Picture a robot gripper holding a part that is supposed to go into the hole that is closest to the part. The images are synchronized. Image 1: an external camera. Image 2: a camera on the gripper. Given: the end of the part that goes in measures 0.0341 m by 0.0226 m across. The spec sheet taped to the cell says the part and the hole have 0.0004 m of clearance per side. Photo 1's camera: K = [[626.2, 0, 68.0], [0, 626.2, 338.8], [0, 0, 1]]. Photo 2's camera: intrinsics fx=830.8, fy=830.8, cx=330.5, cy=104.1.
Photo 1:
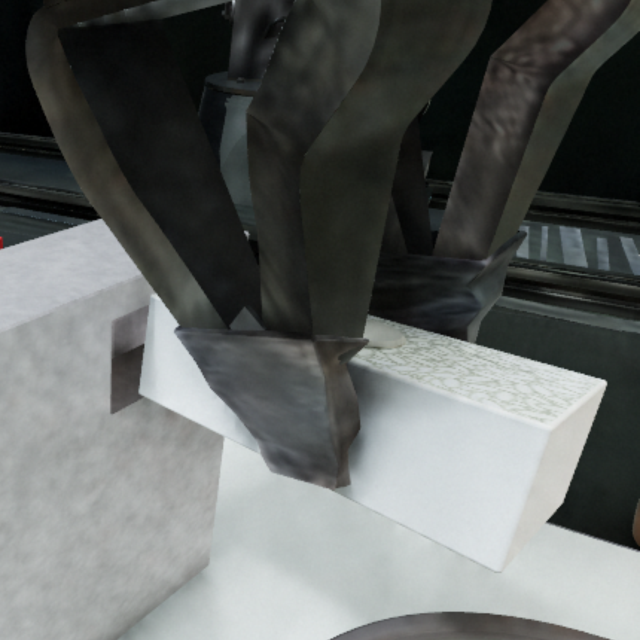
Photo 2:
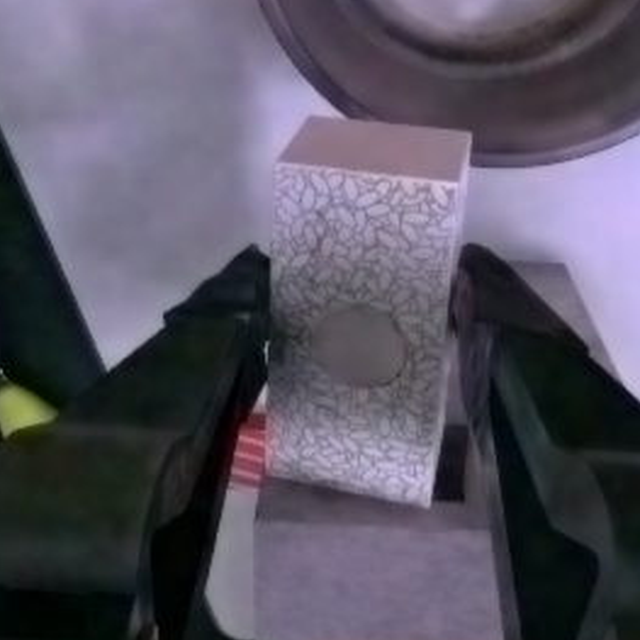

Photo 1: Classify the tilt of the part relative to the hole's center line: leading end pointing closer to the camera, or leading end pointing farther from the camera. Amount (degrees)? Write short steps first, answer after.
Leading end at (194, 334)
50 mm back along its center line: (419, 416)
If it were straight, that would be at (414, 436)
The difference has a component of 3.8 px closer to the camera
At about 1.56 px/mm, that's 3.8 / 1.56 = 2.4 mm
Its rear end leans asin(2.4 / 50) = 3° that way, so its leading end points farther from the camera
Final answer: 3 degrees farther
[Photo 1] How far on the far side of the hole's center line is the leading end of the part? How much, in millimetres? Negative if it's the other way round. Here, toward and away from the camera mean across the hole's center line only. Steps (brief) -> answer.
Photo 1: leading end at (194, 334), hole at (167, 342)
Photo 2: leading end at (356, 450), hole at (392, 458)
Let g be the gap along the axis, d the offset away from photo 1's camera, and s the offset downward in photo 1
s ≈ -4.2 mm
In photo 1 it looks 4.5 mm out along the axis: 0.82 g + 0.57 d + 0.01 s = 4.5
In photo 2 it looks -7.5 mm across the axis (right is positive): -0.85 d + 0.53 s = -7.5
Solving: g = 1.2 mm, d = 6.2 mm
Final answer: 6.2
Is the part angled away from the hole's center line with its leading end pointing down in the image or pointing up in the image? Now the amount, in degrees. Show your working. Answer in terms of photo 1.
Leading end at (194, 334)
50 mm back along its center line: (419, 416)
If it were straight, that would be at (414, 436)
The difference has a component of 20.2 px up in the image
At about 5.78 px/mm, that's 20.2 / 5.78 = 3.5 mm
Its rear end leans asin(3.5 / 50) = 4° that way, so its leading end points down in the image
Final answer: 4 degrees down
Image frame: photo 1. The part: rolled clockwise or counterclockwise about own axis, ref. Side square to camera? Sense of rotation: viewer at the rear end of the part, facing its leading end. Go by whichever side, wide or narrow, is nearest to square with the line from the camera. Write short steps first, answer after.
Across its leading end, its midline runs from (187, 380) to (201, 286)
Square to the camera, that would run from (176, 380) to (211, 288)
So it's rolled about 20° counterclockwise
Final answer: Counterclockwise
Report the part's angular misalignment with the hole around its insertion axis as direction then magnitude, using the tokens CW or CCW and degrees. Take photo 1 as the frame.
CW 12
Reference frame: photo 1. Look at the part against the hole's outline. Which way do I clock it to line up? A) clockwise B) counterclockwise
B
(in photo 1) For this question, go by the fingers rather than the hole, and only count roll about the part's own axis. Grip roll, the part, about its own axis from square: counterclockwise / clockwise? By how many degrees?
11 degrees clockwise
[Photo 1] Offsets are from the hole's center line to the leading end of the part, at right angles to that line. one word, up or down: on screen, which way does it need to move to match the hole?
down
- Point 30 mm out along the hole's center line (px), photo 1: (284, 399)
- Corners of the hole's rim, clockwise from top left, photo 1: (111, 320), (222, 273), (213, 359), (110, 415)
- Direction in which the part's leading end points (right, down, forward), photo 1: [-0.63, -0.29, 0.72]
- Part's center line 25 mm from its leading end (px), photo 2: (360, 353)
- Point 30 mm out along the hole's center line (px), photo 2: (398, 332)
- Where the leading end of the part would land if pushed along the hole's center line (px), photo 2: (356, 455)
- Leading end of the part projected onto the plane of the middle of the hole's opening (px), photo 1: (189, 332)
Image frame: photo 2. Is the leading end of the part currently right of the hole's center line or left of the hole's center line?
Left
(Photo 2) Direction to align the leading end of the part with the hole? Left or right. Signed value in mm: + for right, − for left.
7.5
